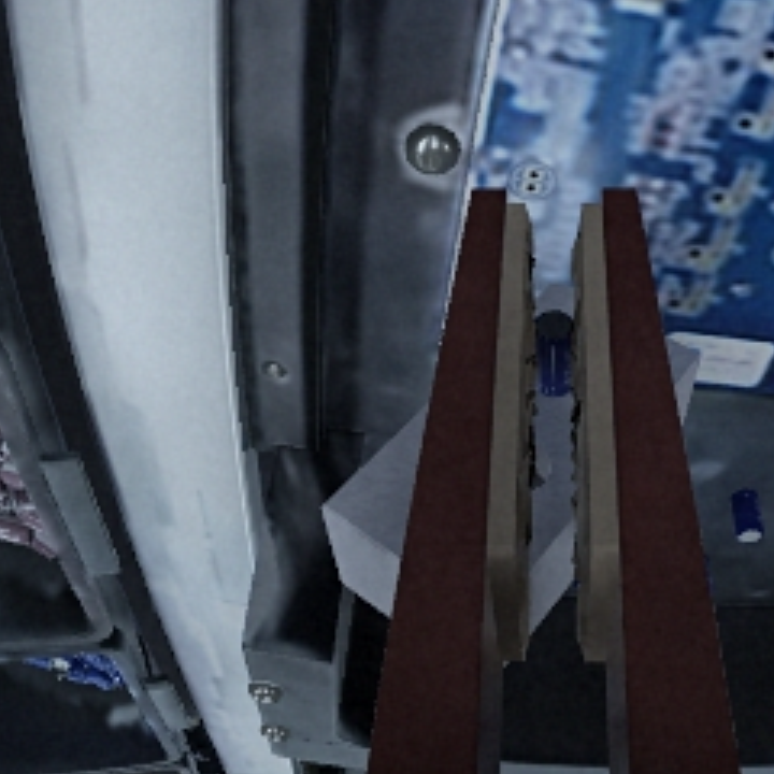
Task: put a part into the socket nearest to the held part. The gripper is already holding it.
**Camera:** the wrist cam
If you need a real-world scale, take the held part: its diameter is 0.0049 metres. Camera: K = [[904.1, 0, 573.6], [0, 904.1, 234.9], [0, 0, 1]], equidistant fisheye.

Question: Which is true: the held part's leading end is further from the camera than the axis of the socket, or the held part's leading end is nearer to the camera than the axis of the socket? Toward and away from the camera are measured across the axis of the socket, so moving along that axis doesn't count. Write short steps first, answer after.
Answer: Leading end at (554, 383), socket at (518, 465)
Gap along the axis ≈ 20.1 mm
Pushed straight in, it lands at (545, 478)
Its miss has a component of 10.9 px nearer to the camera
Scale that way ≈ 6.08 px/mm
Offset = 10.9 / 6.08 = 1.8 mm
Final answer: Nearer

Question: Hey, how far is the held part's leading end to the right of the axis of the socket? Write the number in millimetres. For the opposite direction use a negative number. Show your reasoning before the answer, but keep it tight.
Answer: Leading end at (554, 383), socket at (518, 465)
Gap along the axis ≈ 20.1 mm
Pushed straight in, it lands at (545, 478)
Its miss has a component of 27.9 px to the right
Scale that way ≈ 7.44 px/mm
Offset = 27.9 / 7.44 = 3.7 mm
Final answer: 3.7

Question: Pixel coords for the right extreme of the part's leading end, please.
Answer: (576, 383)

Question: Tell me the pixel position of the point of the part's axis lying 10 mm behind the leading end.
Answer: (553, 330)

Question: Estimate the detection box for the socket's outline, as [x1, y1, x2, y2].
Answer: [486, 439, 551, 492]

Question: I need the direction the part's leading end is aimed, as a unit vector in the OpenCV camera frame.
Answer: [0.00, 0.70, 0.71]

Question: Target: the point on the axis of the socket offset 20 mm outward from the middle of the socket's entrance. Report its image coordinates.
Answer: (524, 369)

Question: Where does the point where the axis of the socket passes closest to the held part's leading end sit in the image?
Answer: (524, 369)

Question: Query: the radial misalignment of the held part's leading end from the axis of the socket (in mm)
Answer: 4.2
